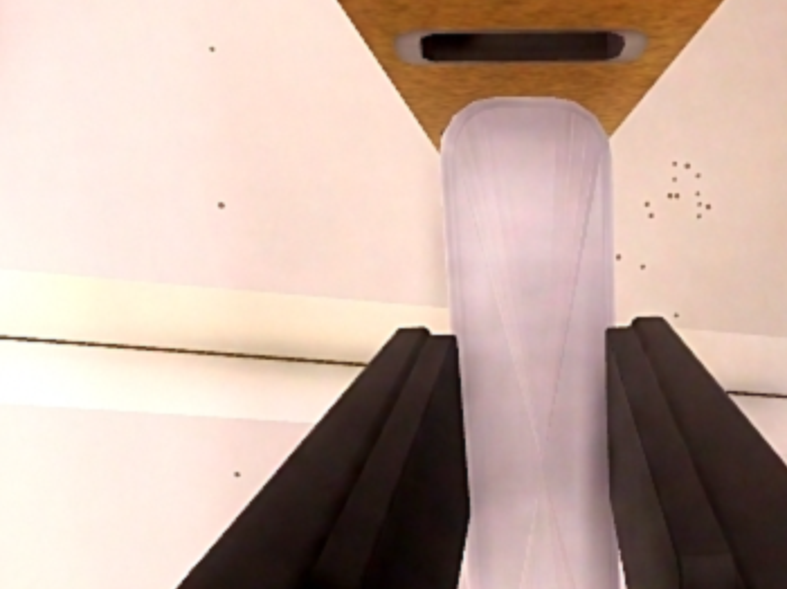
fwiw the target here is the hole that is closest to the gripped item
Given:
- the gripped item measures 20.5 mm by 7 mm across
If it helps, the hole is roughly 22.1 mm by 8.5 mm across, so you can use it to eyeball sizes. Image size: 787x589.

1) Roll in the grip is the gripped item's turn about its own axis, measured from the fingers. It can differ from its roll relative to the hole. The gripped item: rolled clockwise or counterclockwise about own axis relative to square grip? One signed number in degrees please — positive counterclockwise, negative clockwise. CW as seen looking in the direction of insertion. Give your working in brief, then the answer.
Across its leading end, its midline runs from (460, 98) to (586, 98)
Square in the fingers, that would run from (461, 100) to (587, 96)
So it's rolled about 7° clockwise
Answer: -7
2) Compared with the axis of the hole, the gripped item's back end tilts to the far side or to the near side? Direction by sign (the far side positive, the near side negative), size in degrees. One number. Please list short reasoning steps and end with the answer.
If it were straight, the gripped item would be seen about 76° from end-on
It's seen about 76° from end-on
Its back end leans 76 - 76 = 0°
Answer: 0
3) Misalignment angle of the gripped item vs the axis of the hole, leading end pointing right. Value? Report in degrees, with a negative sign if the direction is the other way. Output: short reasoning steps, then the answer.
Leading end at (524, 98)
50 mm back along its center line: (541, 502)
If it were straight, that would be at (544, 501)
The difference has a component of 2.9 px left
At about 7.61 px/mm, that's 2.9 / 7.61 = 0.4 mm
Its back end leans asin(0.4 / 50) = 0° that way
Answer: 0
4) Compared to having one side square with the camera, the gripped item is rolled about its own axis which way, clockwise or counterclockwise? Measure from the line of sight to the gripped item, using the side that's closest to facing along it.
clockwise
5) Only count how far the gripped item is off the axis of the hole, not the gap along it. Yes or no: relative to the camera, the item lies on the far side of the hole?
Yes
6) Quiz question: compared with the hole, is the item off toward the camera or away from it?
Away from it
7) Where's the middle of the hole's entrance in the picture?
(522, 47)
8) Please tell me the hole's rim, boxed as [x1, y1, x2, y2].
[418, 32, 624, 61]
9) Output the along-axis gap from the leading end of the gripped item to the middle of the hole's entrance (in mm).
3.8
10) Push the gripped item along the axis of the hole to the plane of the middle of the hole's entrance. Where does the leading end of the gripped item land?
(522, 63)
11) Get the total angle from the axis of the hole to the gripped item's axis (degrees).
1
